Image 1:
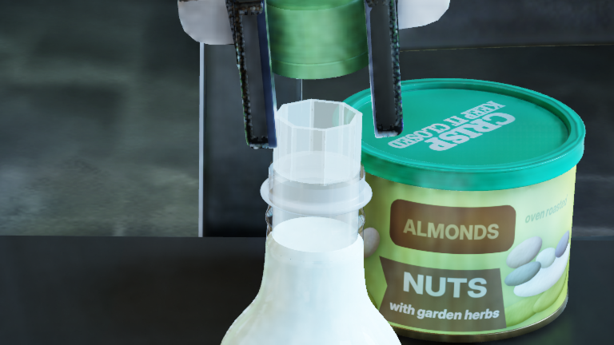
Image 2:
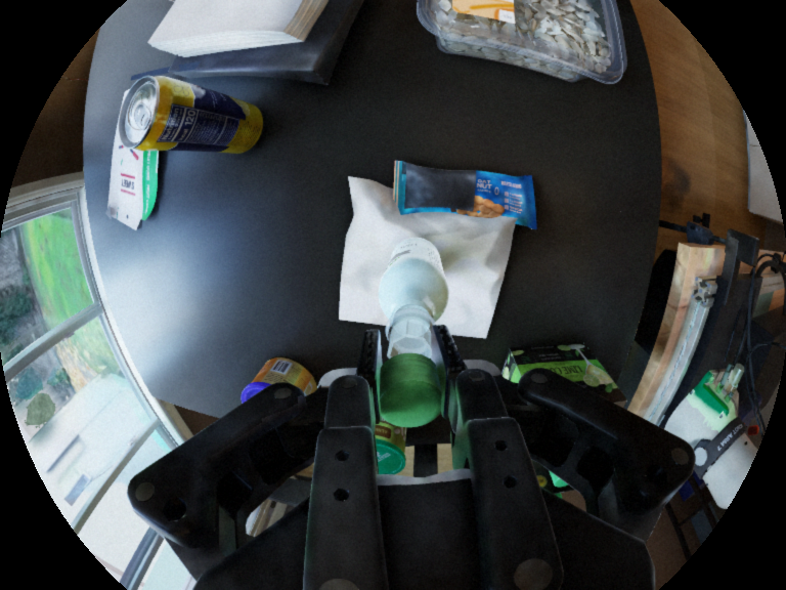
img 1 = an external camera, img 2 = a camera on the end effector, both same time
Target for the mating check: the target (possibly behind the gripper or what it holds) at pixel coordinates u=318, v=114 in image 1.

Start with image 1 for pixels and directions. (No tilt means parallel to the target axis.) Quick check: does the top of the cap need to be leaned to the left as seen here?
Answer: No.
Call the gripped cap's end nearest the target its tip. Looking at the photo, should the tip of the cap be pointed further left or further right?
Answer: It should be pointed further left.
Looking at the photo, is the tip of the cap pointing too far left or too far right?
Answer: It's pointing too far right.
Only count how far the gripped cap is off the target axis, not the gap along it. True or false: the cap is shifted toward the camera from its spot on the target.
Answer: False
